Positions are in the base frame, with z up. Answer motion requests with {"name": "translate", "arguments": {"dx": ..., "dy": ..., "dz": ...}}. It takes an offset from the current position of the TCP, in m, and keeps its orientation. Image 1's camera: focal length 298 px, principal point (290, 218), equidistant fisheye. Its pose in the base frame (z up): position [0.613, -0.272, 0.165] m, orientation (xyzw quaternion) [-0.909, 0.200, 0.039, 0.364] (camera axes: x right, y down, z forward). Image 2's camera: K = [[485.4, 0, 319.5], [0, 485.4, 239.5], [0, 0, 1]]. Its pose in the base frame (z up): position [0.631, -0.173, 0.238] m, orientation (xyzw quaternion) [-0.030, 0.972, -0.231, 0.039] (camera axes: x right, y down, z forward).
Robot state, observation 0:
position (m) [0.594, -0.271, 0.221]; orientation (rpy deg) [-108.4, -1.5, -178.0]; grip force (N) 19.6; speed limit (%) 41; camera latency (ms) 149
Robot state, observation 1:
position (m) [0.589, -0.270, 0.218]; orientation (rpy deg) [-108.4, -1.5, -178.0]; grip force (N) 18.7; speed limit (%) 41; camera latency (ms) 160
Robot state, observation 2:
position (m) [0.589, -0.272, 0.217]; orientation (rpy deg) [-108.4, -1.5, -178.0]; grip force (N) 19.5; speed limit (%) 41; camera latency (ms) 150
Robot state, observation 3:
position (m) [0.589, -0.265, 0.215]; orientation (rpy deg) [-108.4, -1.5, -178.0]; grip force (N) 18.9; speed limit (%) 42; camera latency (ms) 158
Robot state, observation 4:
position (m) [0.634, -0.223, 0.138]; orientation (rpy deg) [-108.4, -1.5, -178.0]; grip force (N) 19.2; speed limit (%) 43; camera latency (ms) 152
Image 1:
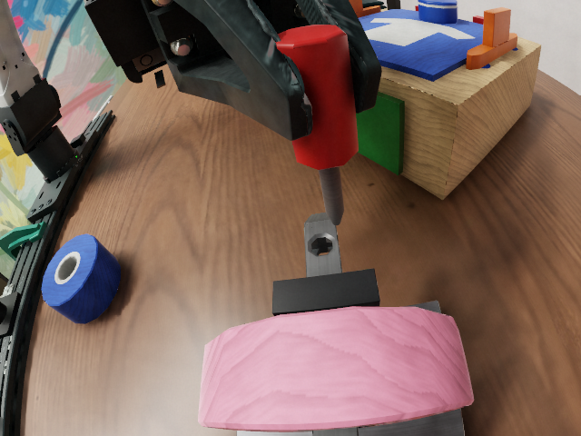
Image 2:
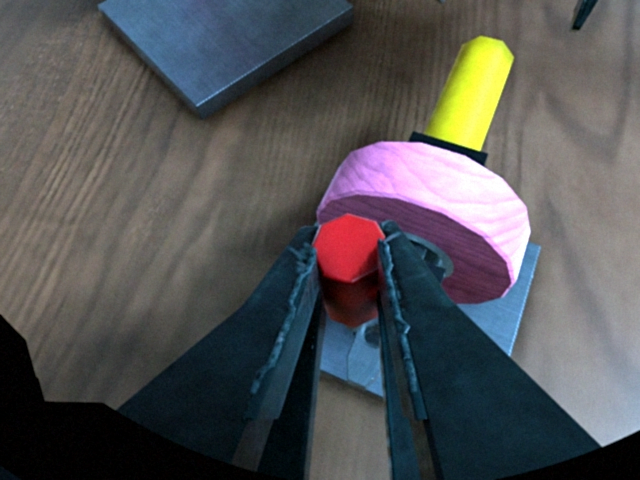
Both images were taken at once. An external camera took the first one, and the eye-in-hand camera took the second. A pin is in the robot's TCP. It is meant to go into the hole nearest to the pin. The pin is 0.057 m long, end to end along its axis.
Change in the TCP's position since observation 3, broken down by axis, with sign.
[0.045, 0.042, -0.077]
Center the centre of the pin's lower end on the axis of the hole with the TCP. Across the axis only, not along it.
{"name": "translate", "arguments": {"dx": -0.006, "dy": 0.000, "dz": 0.000}}
